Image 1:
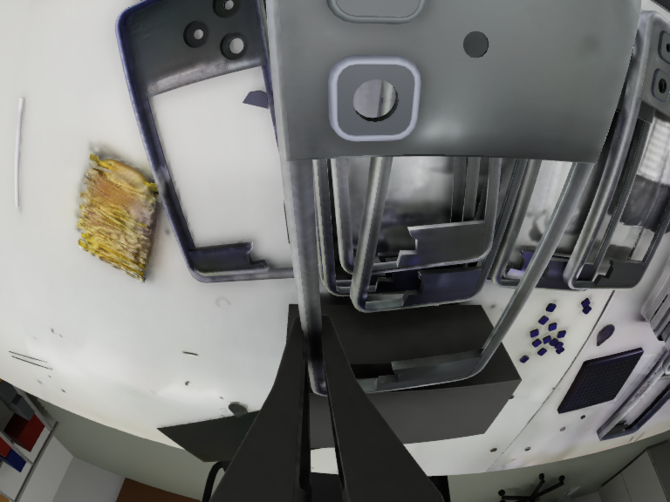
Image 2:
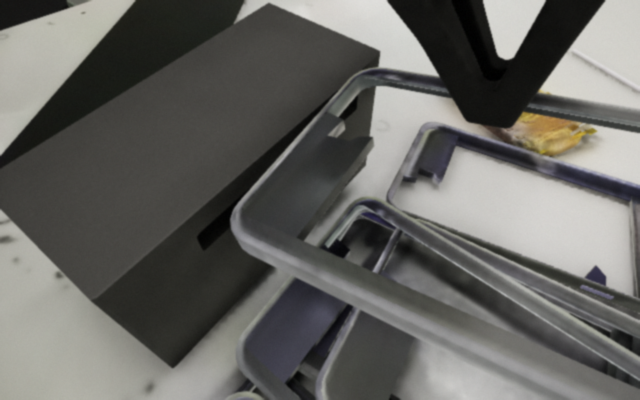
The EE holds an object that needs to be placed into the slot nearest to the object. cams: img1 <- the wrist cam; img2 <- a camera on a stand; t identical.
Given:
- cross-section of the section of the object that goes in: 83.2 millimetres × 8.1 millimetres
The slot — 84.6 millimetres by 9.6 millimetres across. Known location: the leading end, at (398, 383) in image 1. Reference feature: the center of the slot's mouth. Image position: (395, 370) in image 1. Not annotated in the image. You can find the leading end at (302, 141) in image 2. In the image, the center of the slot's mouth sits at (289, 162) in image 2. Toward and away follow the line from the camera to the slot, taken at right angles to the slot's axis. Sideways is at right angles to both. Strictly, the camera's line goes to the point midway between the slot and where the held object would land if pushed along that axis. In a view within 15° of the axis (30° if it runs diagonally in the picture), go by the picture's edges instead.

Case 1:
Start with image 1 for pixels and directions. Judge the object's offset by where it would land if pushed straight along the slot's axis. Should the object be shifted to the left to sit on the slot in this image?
Yes

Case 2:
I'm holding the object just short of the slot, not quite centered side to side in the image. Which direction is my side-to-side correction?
Leftward.

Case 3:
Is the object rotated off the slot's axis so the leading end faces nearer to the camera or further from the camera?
Further

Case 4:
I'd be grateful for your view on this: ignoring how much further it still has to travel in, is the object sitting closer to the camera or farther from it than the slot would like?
closer

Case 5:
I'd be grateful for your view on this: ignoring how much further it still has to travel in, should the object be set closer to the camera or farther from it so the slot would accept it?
farther

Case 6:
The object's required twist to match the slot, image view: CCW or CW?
CW

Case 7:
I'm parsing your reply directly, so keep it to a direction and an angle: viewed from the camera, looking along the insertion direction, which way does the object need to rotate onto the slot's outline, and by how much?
clockwise 2°
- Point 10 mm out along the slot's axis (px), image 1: (399, 357)
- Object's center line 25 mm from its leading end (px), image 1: (406, 358)
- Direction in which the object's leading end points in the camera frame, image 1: [0.01, 0.72, 0.69]
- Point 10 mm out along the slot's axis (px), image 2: (310, 175)
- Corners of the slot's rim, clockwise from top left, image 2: (195, 236), (358, 90), (356, 109), (203, 251)
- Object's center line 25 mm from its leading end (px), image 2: (368, 160)
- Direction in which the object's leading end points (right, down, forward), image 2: [-0.82, -0.30, 0.49]
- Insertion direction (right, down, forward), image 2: [-0.79, -0.50, 0.37]
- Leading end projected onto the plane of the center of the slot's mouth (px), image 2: (290, 134)
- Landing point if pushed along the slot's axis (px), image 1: (396, 389)
